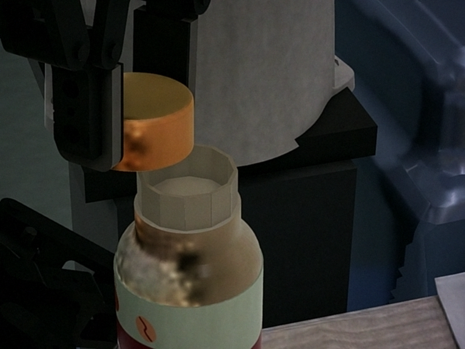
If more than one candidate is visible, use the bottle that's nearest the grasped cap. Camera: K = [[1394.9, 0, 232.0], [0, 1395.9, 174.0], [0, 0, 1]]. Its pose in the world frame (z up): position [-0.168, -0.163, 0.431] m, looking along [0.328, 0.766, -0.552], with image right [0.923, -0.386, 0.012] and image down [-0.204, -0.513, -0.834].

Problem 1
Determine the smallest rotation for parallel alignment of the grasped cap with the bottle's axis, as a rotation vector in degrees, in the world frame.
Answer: [4, -3, 0]
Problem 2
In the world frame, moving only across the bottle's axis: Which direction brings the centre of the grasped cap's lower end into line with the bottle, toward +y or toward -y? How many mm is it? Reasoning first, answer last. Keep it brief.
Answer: Move to the right ≈ 17.8 mm, along [0.94, -0.34, 0.00]
Move away from the viewer ≈ -4.9 mm, along [0.34, 0.94, 0.00]
y: 17.8 × -0.34 + -4.9 × 0.94 = -10.7 mm
So: -y, 10.7 mm
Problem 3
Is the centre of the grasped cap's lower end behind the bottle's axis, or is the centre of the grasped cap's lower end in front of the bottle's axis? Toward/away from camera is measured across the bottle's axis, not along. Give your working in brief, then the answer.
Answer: Lower end at [134, 144], bottle at [186, 169]
Gap along the axis ≈ 7.6 mm
Pushed straight on, it lands at [135, 162]
Its miss has a component of 7.7 px away from the viewer
Scale that way ≈ 1.58 px/mm
Offset = 7.7 / 1.58 = 4.9 mm
So: behind
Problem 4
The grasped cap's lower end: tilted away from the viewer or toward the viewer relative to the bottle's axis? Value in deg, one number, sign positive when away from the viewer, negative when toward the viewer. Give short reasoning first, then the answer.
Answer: If it were straight, the grasped cap would be seen about 58° from end-on
It's seen about 63° from end-on
Its rear end leans 63 - 58 = 5° away from the viewer, so its lower end points toward the viewer
So: -5
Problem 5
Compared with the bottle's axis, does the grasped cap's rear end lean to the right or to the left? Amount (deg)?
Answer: right, 1°
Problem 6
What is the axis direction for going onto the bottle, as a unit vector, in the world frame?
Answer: [0.00, 0.00, -1.00]
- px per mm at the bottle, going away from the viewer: 1.6
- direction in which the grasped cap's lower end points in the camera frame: [-0.03, 0.88, 0.47]
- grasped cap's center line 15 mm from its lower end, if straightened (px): [133, 106]
